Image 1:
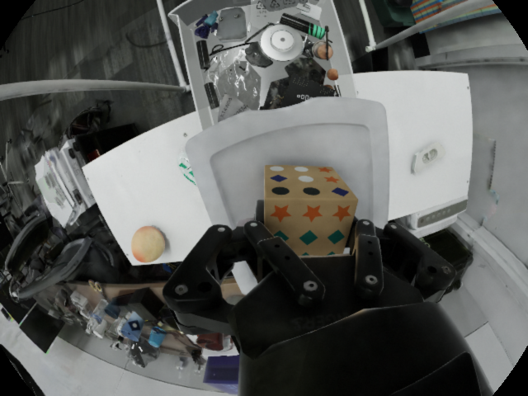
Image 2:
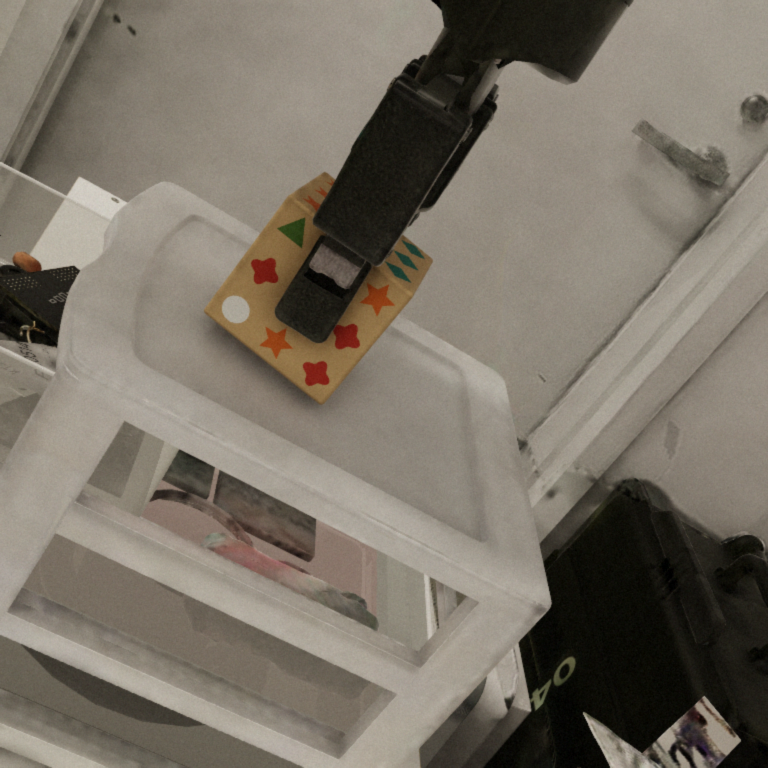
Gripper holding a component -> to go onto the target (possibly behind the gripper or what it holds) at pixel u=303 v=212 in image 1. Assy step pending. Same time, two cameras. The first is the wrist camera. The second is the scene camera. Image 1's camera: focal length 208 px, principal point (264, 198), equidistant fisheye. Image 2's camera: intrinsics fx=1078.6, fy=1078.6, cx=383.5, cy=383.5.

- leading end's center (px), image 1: (296, 196)
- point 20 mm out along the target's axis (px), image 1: (306, 223)
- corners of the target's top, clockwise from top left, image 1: (207, 147), (366, 116), (369, 258), (252, 279)
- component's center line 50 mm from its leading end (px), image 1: (306, 230)
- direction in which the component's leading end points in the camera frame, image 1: [0.00, -0.48, 0.88]
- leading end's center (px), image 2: (281, 338)
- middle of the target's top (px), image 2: (317, 363)
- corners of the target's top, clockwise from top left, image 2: (176, 207), (462, 371), (487, 549), (108, 352)
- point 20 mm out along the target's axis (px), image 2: (343, 326)
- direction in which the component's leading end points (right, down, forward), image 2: [-0.60, 0.71, 0.36]
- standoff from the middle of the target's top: 0.0038 m
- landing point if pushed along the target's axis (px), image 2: (276, 345)
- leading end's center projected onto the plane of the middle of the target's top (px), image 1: (296, 194)

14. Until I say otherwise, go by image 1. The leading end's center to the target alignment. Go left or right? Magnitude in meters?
right, 0.0022 m

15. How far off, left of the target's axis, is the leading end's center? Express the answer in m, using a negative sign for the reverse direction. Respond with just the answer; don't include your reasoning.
+0.0022

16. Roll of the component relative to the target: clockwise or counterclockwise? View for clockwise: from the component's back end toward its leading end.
clockwise

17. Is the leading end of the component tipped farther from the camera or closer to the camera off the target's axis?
closer

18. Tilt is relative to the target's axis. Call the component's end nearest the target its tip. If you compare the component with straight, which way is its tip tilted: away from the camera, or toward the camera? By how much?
Toward the camera, 5 degrees

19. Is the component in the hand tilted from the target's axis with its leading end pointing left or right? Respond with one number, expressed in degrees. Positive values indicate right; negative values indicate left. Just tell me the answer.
-1

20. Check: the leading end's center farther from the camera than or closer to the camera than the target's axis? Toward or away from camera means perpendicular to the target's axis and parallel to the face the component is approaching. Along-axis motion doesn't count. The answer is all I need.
closer
